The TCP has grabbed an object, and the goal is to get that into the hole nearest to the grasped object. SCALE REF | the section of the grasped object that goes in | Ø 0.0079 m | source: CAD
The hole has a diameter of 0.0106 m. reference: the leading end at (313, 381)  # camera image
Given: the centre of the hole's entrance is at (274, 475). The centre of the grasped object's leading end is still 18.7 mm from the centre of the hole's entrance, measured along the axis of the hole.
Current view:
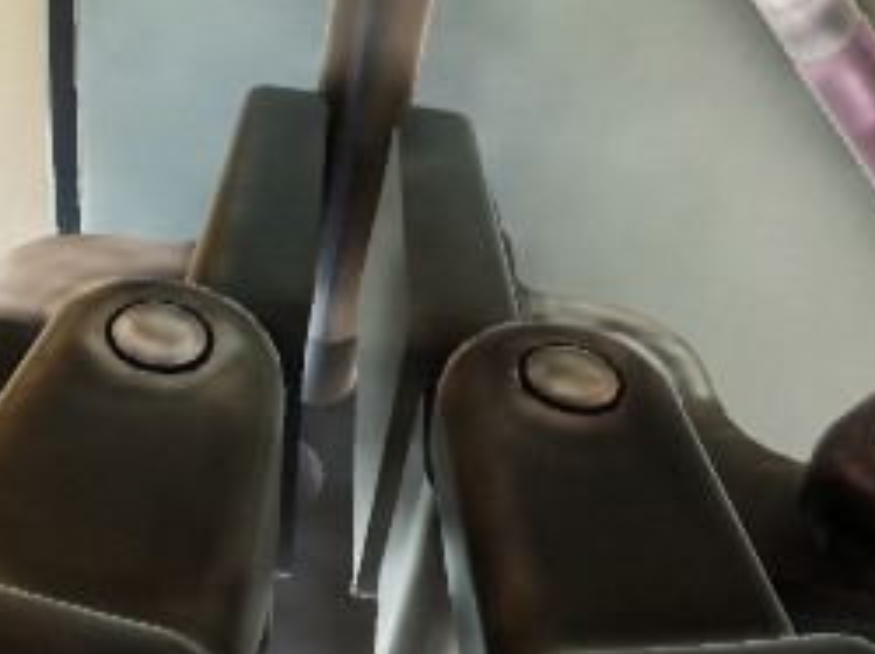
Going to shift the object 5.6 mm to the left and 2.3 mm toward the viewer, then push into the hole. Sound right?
No. Tilt the object's tail end 11 deg to the left and 13 deg toward the viewer, pivoting on its leading end. Then make that move, and push it straight in.
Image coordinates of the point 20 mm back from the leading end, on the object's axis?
(339, 238)
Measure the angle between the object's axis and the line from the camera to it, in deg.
41
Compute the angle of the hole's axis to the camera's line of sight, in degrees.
22
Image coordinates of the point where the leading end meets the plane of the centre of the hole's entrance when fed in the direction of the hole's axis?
(321, 450)
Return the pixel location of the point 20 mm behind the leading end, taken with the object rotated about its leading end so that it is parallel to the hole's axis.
(303, 279)
